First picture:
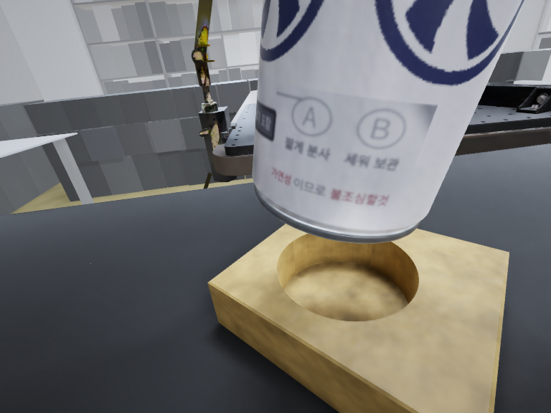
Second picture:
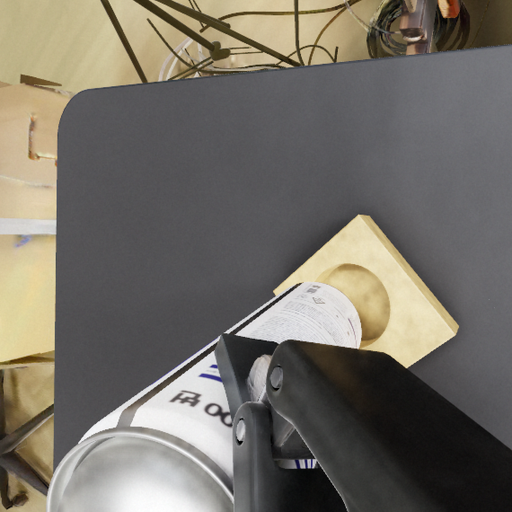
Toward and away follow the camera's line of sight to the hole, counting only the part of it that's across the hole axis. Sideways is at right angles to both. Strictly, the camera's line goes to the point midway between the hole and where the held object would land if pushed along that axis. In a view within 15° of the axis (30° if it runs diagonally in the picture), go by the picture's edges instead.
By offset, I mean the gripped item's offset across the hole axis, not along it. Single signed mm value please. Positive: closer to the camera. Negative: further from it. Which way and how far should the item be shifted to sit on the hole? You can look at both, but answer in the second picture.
9.9
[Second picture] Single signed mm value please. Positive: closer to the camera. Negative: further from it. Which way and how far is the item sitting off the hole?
-9.9
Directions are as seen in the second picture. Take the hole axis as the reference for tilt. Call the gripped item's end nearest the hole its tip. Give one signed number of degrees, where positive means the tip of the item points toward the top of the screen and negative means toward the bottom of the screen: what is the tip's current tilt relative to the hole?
9.1
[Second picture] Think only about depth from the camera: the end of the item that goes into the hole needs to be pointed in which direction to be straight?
Toward the camera
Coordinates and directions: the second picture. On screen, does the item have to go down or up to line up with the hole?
Up
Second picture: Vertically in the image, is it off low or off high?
Low
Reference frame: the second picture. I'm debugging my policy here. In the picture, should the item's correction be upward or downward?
Upward
